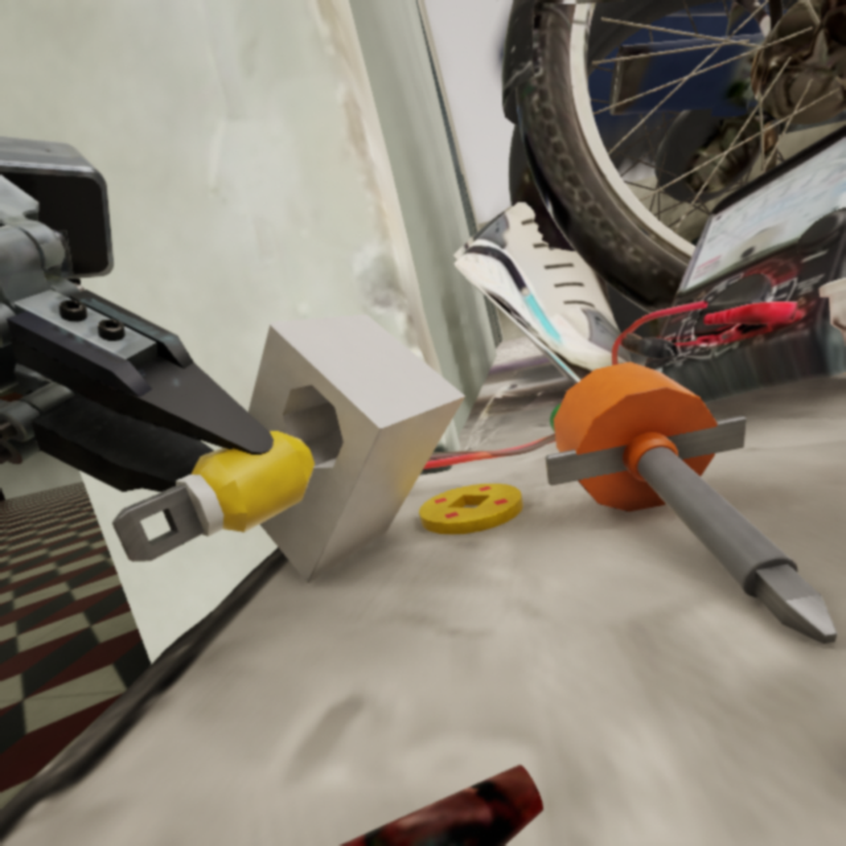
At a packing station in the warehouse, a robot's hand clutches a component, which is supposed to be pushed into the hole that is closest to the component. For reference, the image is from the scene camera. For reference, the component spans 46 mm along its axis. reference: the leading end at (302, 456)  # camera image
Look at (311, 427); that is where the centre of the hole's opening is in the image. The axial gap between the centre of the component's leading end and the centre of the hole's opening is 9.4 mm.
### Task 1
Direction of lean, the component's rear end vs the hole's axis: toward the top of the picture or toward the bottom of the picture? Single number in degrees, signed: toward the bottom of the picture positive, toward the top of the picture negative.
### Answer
+4
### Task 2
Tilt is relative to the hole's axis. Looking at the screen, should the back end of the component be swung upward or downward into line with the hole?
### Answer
upward
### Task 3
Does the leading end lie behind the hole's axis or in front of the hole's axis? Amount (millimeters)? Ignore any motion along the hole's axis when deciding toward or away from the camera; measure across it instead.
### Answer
In front, 4.3 mm
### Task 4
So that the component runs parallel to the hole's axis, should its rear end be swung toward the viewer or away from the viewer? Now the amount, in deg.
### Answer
Toward, 5 deg
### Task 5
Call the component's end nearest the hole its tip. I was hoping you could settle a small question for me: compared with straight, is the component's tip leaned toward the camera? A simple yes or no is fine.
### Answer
Yes
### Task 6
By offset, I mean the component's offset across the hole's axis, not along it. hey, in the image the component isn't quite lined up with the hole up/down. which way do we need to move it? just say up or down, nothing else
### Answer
up
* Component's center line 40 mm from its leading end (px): (153, 526)
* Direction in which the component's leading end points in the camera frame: [0.62, -0.33, 0.71]
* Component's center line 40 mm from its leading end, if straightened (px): (153, 512)
